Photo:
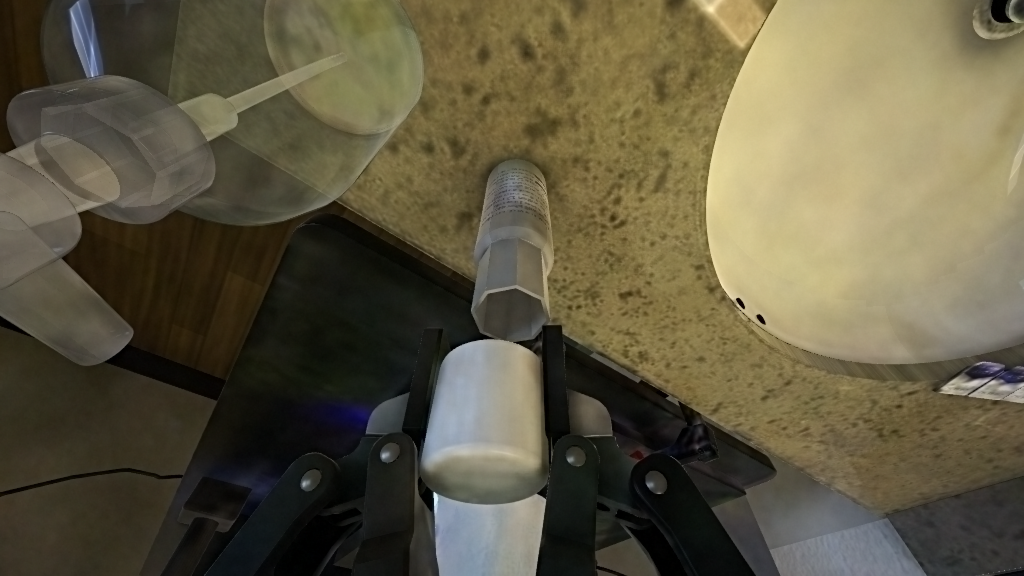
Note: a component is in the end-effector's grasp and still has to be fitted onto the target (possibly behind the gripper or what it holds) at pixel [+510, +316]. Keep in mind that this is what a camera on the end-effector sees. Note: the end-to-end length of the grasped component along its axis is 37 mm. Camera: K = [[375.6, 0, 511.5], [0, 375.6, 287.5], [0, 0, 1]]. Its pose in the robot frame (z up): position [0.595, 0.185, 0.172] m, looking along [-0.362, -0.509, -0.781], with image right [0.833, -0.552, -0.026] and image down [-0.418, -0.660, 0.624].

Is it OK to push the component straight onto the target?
No. Move the component 4.9 mm to the right and 5.0 mm nearer to the camera. Then push it straight on.

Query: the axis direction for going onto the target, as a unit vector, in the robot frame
[0.00, 0.00, -1.00]

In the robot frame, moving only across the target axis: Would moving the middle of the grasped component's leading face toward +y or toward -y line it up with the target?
+y

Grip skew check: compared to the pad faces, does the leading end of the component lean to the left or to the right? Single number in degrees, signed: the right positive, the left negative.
-0.8
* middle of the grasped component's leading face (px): (493, 370)
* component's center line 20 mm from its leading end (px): (490, 425)
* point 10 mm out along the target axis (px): (510, 335)
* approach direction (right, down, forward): [0.03, -0.62, 0.78]
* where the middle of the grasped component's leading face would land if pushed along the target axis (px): (497, 325)
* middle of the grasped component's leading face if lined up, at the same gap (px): (509, 362)
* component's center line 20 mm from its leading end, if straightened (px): (489, 424)
